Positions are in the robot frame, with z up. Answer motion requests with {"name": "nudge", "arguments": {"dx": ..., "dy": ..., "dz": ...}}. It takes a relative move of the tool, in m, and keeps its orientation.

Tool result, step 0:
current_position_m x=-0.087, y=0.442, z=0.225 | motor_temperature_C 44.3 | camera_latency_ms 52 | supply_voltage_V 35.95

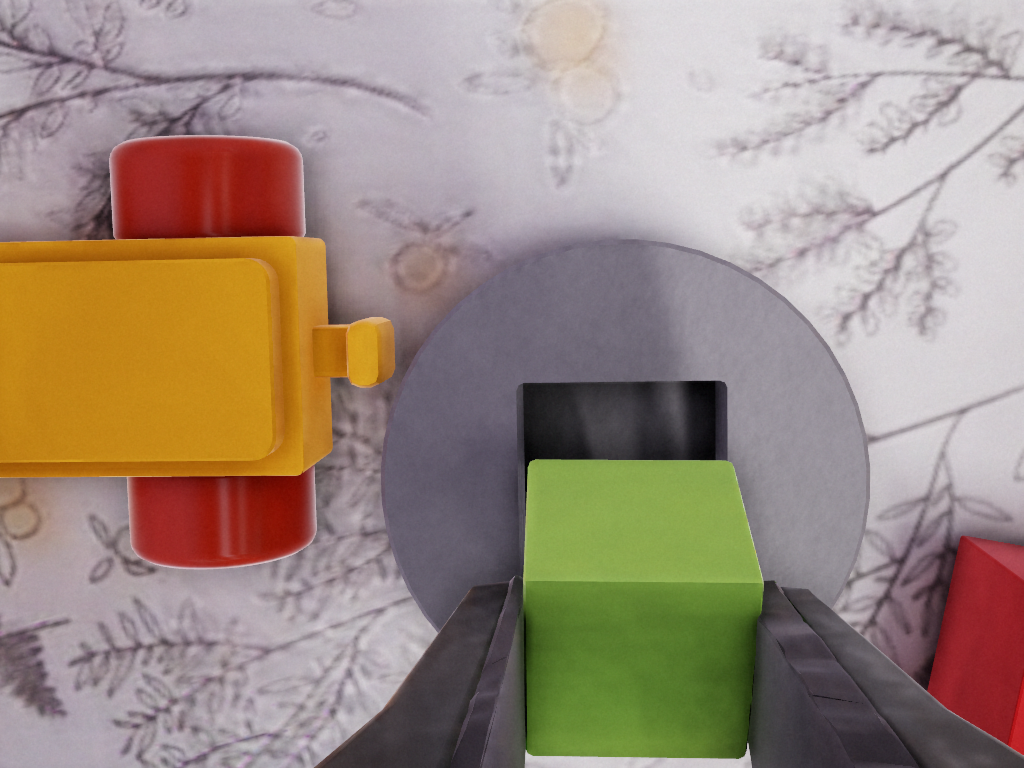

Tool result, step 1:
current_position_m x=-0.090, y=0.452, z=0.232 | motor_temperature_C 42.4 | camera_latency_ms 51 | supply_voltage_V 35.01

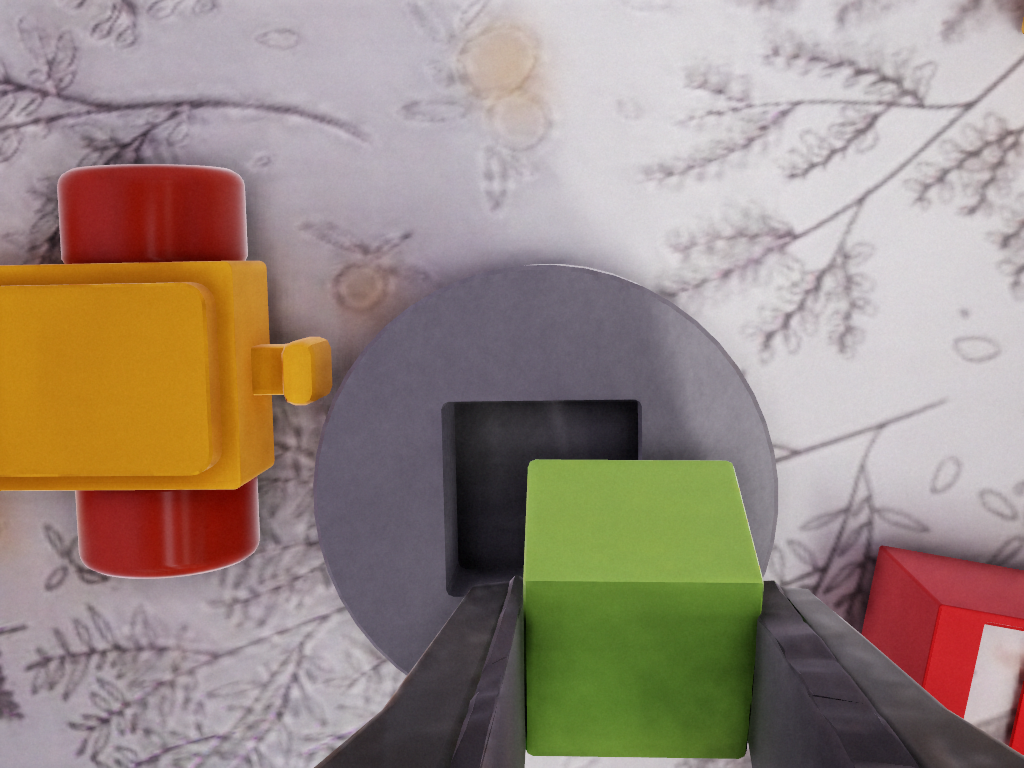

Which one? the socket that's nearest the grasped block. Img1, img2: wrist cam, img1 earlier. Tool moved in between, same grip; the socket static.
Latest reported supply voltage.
35.01 V
